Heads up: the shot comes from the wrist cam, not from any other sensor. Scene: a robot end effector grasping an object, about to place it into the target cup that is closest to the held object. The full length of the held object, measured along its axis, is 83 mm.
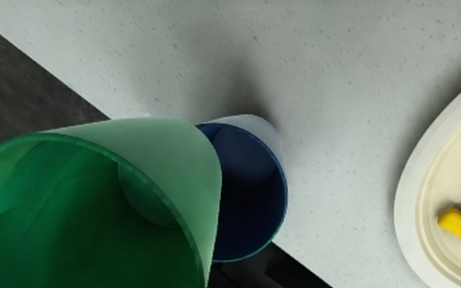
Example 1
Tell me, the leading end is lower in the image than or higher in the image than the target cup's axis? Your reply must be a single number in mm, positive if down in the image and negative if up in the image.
-23.3
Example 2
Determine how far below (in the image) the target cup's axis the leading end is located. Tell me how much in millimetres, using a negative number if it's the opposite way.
-23.3
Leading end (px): [167, 176]
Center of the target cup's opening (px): [214, 200]
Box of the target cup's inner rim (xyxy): [150, 126, 284, 260]
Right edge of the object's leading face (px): [222, 183]
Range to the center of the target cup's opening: 22.2 cm
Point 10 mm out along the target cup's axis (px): [209, 208]
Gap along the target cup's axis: 33.4 mm
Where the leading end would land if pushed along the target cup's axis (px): [189, 153]
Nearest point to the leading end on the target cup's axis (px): [196, 227]
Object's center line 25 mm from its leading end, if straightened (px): [146, 197]
